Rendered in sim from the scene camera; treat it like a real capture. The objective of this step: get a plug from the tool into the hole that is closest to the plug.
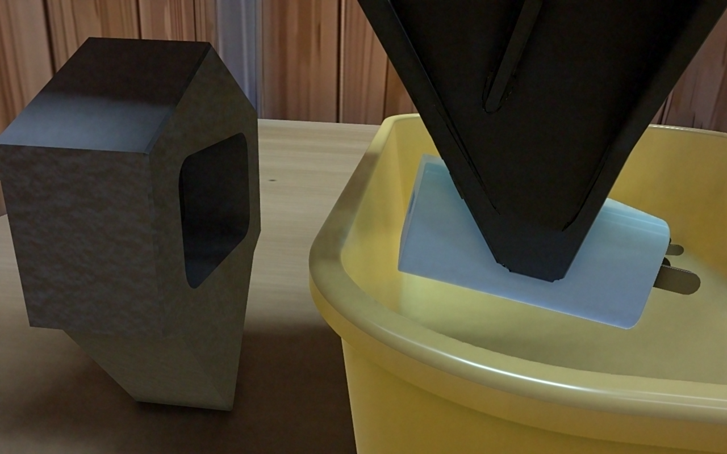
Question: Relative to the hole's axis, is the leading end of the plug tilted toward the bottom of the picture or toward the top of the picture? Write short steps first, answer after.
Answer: Leading end at [410, 206]
50 mm back along its center line: [628, 260]
If it were straight, that would be at [640, 221]
The difference has a component of 39.7 px toward the bottom of the picture
At about 4.52 px/mm, that's 39.7 / 4.52 = 8.8 mm
Its back end leans asin(8.8 / 50) = 10° that way, so its leading end points toward the top of the picture
Answer: up
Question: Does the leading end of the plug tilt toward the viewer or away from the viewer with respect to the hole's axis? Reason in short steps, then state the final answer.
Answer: If it were straight, the plug would be seen about 90° from end-on
It's seen about 92° from end-on
Its back end leans 92 - 90 = 2° away from the viewer, so its leading end points toward the viewer
Answer: toward
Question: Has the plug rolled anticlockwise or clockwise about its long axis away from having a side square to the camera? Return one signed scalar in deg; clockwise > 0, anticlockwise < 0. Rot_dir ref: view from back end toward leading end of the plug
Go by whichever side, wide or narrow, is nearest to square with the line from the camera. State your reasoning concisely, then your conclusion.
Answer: Across its leading end, its midline runs from [398, 253] to [423, 156]
Square to the camera, that would run from [398, 255] to [423, 156]
So it's rolled about 9° anticlockwise
Answer: -9
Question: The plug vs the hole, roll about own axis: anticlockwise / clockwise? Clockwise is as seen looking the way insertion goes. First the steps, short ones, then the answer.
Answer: Across its leading end, its midline runs from [398, 253] to [423, 156]
Matched to the hole, that would run from [398, 251] to [423, 157]
So it's rolled about 7° clockwise
Answer: clockwise
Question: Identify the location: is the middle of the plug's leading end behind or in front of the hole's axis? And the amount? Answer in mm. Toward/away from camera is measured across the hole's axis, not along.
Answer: 0.9 mm in front
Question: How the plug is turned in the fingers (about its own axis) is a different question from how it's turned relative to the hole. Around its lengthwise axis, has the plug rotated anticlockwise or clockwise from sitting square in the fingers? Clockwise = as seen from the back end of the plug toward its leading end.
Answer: clockwise
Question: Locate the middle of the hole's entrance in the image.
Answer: [220, 203]
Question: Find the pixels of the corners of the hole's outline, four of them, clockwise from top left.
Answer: [176, 161], [246, 129], [250, 231], [187, 298]
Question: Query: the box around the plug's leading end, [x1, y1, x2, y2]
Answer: [396, 151, 426, 276]
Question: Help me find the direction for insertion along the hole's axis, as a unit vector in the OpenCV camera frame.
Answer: [-0.99, -0.07, 0.09]
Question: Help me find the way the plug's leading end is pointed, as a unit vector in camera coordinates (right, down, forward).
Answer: [-0.97, -0.24, 0.04]
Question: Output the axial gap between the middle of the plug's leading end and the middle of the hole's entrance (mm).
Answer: 44.7
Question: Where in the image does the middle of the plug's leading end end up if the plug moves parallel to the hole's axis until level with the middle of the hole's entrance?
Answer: [220, 193]
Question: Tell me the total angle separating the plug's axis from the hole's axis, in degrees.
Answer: 10
